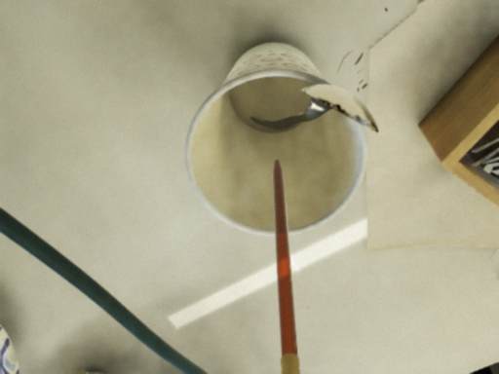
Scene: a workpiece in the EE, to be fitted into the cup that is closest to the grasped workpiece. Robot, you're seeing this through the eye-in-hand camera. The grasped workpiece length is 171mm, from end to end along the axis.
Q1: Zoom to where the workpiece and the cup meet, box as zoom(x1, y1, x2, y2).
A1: zoom(110, 20, 420, 330)
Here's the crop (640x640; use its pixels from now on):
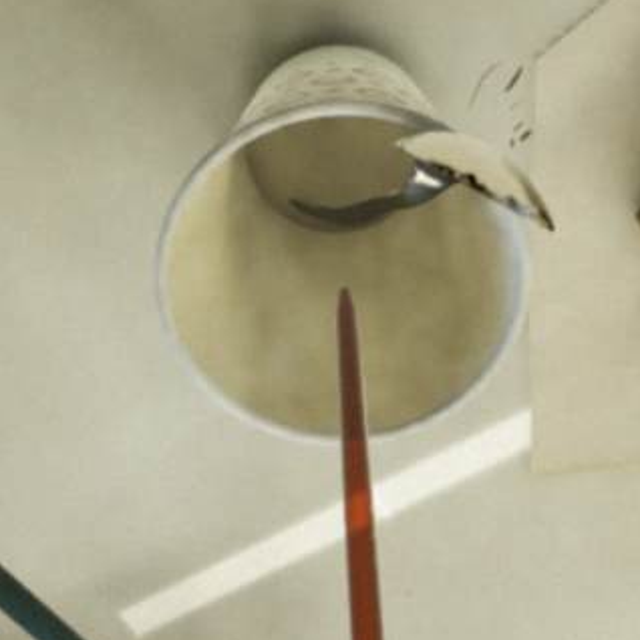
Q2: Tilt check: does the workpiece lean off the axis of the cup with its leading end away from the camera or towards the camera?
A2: Towards
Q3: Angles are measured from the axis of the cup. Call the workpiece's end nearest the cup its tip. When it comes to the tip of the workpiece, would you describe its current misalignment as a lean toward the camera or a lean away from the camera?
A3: Toward
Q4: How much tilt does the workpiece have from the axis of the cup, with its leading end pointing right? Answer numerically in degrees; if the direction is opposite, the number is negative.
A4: -1
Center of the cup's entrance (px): (343, 287)
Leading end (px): (344, 290)
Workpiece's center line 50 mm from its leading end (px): (352, 410)
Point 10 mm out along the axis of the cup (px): (343, 305)
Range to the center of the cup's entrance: 28.1 cm
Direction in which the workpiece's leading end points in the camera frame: [0.01, -0.51, 0.86]
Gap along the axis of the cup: 2.0 mm
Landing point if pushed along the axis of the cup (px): (344, 286)
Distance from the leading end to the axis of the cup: 0.3 mm
